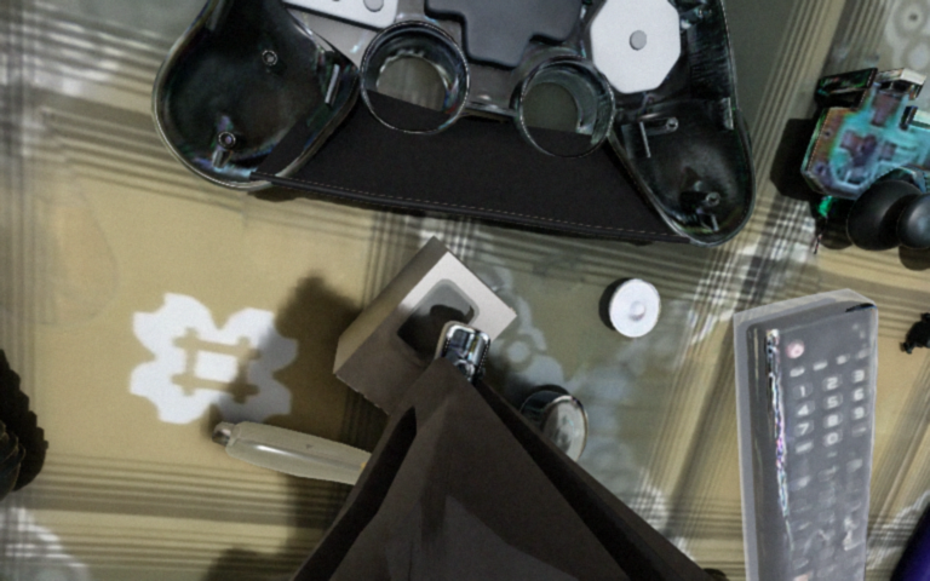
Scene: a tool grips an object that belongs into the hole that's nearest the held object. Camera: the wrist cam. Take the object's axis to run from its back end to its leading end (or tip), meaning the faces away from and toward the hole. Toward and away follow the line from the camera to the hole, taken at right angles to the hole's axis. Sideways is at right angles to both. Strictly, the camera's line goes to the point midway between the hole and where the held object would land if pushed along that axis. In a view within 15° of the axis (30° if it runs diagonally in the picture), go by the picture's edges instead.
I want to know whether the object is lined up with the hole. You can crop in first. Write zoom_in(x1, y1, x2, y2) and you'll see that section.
zoom_in(360, 220, 530, 390)
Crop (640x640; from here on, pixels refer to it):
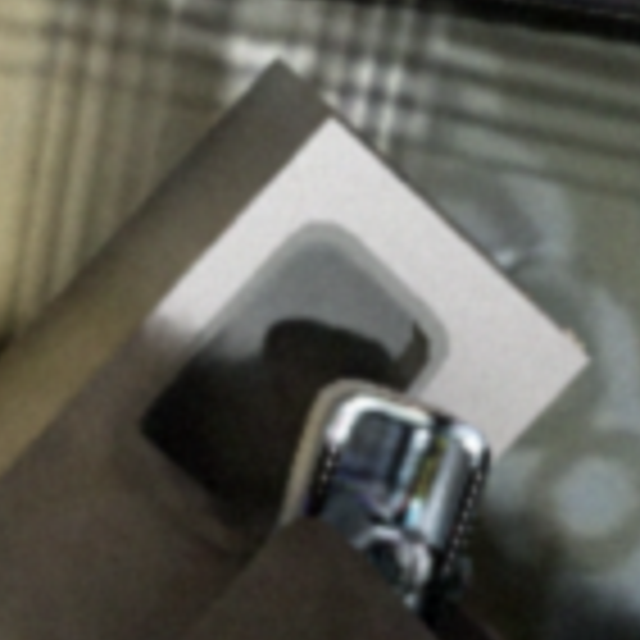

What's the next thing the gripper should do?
Swing the object's back end 8° left and 3° away from the camera, pivoting on its leading end. Twist it 23° clockwise, as seen from its back end. Shift the object 1.8 mm towards the camera. Then push it straight in.

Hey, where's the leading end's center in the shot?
(351, 532)

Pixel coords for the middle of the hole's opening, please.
(286, 394)

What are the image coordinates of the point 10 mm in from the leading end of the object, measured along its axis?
(400, 581)

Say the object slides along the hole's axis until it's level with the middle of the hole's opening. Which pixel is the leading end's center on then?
(299, 412)
